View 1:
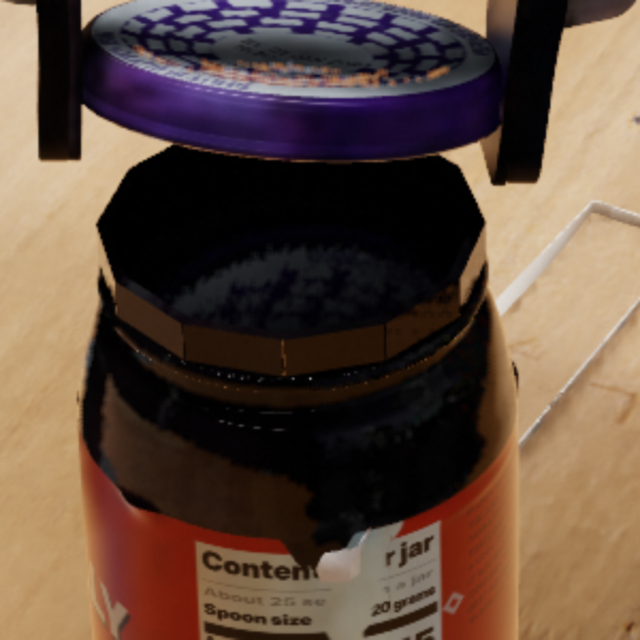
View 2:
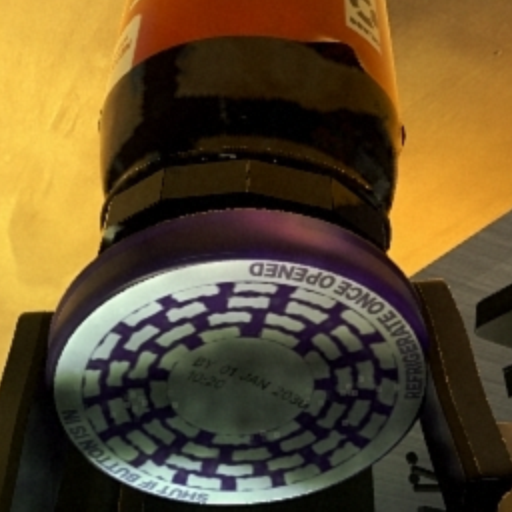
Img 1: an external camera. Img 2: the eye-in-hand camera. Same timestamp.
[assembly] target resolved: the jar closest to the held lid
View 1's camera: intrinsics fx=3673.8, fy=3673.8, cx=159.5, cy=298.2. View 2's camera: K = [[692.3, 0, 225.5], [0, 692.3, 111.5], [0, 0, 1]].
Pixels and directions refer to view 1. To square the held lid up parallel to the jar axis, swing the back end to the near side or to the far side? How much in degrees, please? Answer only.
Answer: near side, 17.6°
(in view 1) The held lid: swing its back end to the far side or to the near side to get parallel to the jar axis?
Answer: near side
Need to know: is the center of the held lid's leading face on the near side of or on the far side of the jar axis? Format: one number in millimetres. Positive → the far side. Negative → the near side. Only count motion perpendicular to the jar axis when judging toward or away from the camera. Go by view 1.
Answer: 7
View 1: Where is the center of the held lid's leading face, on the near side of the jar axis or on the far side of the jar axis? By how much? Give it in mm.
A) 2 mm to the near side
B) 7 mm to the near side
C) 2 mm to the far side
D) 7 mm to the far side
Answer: D
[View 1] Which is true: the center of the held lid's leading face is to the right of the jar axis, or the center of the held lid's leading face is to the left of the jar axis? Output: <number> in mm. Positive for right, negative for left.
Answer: 0
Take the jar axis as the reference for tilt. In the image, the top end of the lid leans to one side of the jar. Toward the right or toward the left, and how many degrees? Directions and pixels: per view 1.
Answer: Toward the right, 6.1°
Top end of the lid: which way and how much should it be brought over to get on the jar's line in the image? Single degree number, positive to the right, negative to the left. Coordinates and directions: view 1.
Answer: -6.1°
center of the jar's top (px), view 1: (291,222)
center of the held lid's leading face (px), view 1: (288,99)
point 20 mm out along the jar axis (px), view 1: (286,115)
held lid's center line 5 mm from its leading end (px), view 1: (291,67)
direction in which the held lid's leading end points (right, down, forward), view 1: [-0.06, 0.94, 0.33]
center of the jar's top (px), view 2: (242,277)
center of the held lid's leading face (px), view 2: (238,353)
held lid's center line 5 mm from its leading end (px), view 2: (239,377)
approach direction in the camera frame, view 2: [0.06, -0.75, 0.66]
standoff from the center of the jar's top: 19 mm
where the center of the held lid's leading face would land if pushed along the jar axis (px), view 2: (243,261)
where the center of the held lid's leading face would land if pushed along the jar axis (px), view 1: (292,198)
